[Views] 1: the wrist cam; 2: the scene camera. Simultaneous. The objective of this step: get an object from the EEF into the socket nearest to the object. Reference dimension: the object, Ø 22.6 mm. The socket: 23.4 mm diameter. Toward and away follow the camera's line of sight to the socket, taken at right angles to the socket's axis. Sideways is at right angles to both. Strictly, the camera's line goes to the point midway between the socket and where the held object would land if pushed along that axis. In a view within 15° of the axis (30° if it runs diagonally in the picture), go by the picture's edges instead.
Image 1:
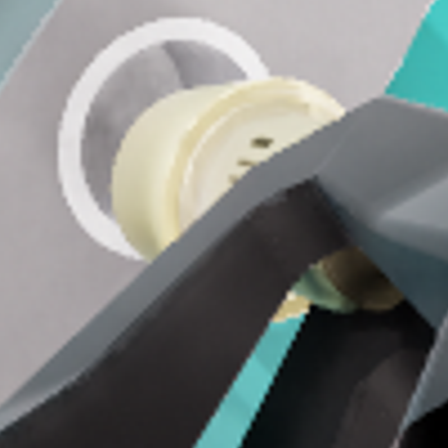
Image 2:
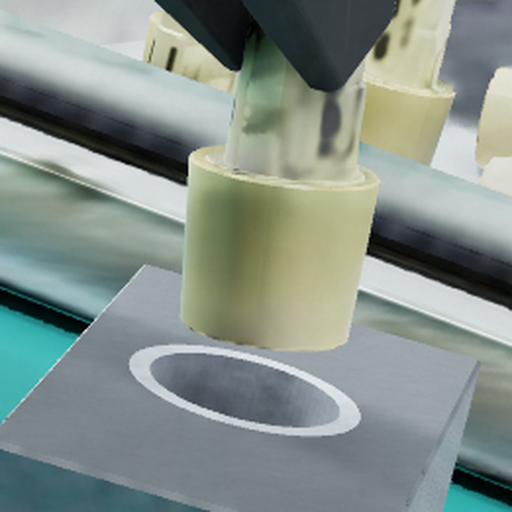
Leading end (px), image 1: x=197, y=179
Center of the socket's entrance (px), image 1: x=175, y=138
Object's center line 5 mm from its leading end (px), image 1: x=214, y=183
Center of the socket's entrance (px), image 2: x=244, y=389
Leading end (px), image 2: x=263, y=330
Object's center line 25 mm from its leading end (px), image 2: x=291, y=119
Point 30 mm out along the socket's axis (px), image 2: x=304, y=148
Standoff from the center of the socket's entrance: 8.5 mm
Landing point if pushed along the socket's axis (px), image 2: x=246, y=398
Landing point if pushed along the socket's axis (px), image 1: x=166, y=165
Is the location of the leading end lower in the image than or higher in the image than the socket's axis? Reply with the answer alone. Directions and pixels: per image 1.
Lower
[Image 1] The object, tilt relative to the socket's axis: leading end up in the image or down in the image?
Down
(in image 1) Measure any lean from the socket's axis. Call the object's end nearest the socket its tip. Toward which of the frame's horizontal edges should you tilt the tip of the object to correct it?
Toward the top edge
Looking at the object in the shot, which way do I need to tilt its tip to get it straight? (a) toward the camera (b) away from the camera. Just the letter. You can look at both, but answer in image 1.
a
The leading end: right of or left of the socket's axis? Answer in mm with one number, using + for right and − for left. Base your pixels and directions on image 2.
+0.5
